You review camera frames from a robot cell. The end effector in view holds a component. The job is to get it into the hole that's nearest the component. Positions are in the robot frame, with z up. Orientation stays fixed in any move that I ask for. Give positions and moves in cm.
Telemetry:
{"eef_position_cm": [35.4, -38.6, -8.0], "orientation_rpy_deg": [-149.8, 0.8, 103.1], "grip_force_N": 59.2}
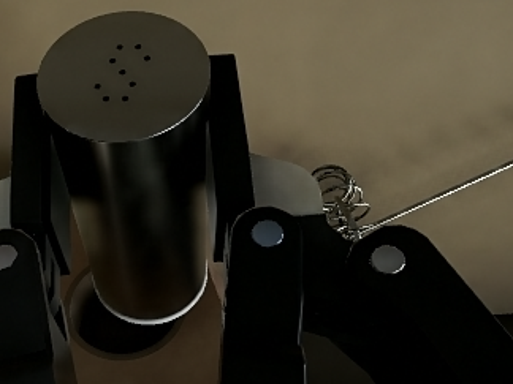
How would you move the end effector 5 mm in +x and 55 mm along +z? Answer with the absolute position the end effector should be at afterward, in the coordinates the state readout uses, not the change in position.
[35.9, -38.6, -2.5]
